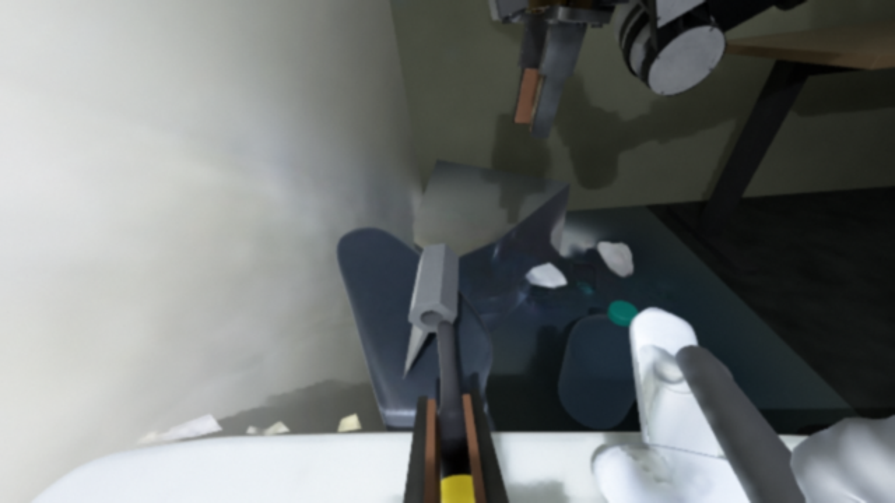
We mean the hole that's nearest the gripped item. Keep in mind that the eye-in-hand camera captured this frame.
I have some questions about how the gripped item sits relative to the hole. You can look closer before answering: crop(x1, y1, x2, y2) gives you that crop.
crop(380, 260, 520, 400)
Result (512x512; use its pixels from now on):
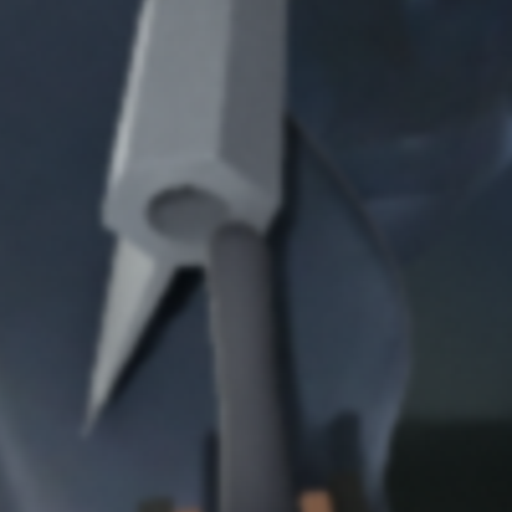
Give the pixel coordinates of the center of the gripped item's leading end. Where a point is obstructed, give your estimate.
[235, 230]
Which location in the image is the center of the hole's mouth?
[189, 215]
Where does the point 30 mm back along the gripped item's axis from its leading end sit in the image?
[251, 423]
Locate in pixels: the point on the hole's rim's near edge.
[191, 186]
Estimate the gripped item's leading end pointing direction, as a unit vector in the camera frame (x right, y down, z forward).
[-0.07, -0.62, 0.78]
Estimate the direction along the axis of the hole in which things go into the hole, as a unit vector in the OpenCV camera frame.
[0.05, -0.61, 0.79]
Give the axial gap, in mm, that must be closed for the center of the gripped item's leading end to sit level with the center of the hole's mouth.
1 mm
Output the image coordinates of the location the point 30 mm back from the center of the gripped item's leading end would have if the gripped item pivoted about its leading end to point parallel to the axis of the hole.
[221, 422]
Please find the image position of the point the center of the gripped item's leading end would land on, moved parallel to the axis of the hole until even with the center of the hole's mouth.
[235, 224]
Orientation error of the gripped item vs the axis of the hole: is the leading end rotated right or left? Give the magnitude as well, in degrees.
left, 7°
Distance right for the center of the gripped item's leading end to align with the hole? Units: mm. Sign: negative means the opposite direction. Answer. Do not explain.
-7
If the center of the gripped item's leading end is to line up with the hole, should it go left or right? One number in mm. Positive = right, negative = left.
-7
